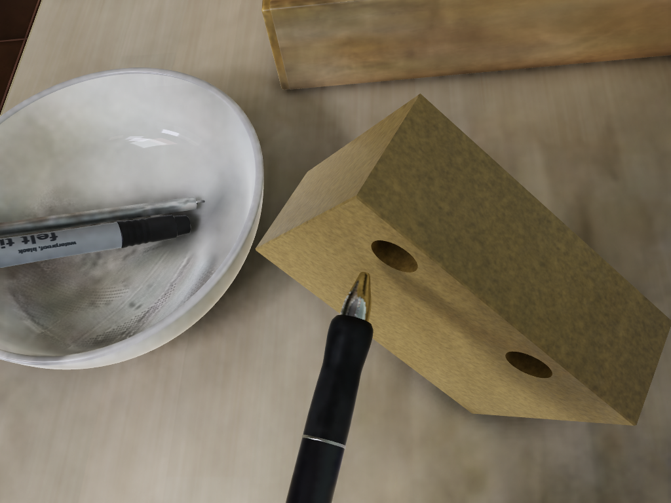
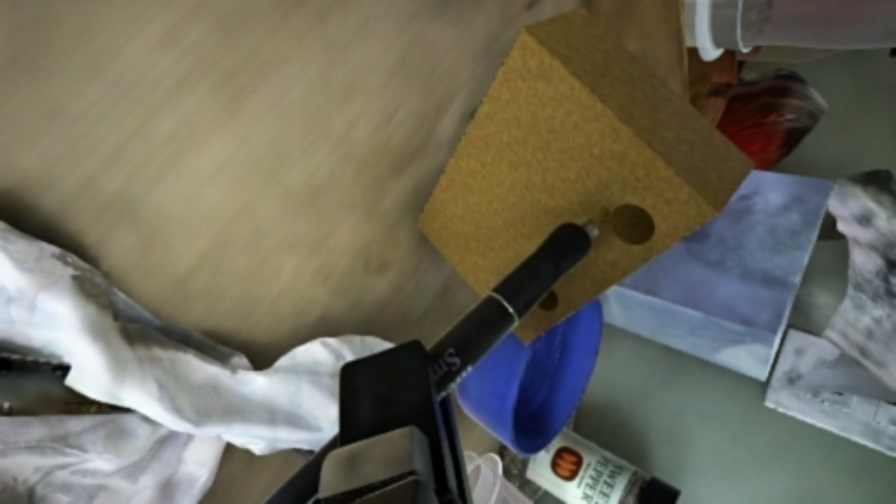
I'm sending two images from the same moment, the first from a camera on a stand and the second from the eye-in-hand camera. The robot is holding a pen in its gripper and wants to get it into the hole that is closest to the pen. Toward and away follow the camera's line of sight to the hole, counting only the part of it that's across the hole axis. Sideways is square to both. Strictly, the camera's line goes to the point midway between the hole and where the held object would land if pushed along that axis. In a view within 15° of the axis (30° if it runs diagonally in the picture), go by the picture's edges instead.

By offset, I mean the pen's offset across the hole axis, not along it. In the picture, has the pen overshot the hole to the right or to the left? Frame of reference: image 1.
It has overshot to the left.

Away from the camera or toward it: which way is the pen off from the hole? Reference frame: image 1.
away

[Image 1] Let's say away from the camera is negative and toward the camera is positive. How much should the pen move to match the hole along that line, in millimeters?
+7.8 mm

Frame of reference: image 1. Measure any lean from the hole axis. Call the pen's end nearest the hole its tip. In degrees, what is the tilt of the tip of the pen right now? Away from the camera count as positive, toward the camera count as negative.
-5°

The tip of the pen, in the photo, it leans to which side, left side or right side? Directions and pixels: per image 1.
left

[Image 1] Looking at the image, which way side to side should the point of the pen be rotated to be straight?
Right
